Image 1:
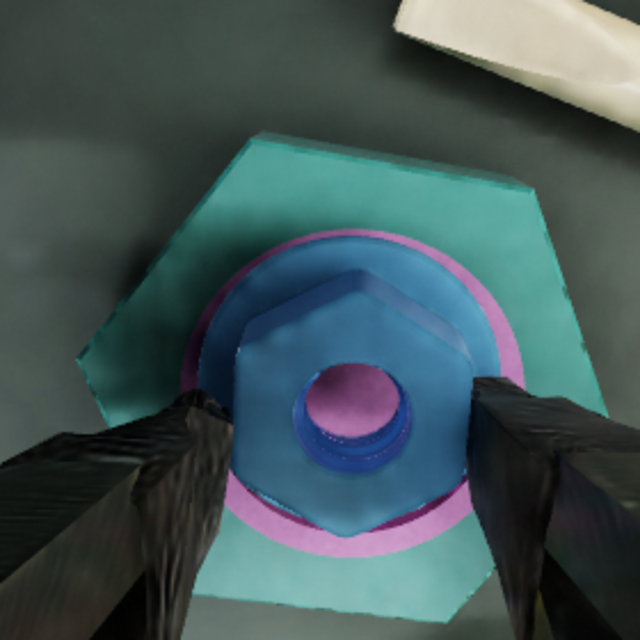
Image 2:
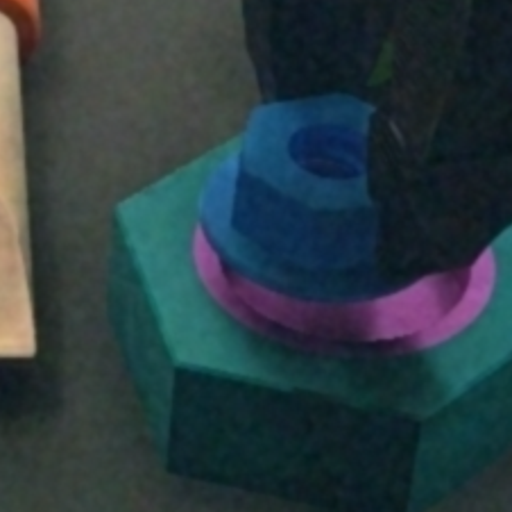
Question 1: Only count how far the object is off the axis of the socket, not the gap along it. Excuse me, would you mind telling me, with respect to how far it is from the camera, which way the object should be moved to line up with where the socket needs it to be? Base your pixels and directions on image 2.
Farther from the camera
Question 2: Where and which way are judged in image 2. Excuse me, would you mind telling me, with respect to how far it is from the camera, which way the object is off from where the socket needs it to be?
Too near the camera
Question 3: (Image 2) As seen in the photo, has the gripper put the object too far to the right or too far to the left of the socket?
It has put it too far to the left.
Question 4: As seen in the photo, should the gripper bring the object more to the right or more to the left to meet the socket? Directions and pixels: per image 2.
It should bring it more to the right.
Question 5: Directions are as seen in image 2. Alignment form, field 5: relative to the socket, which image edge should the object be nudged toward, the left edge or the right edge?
Right edge
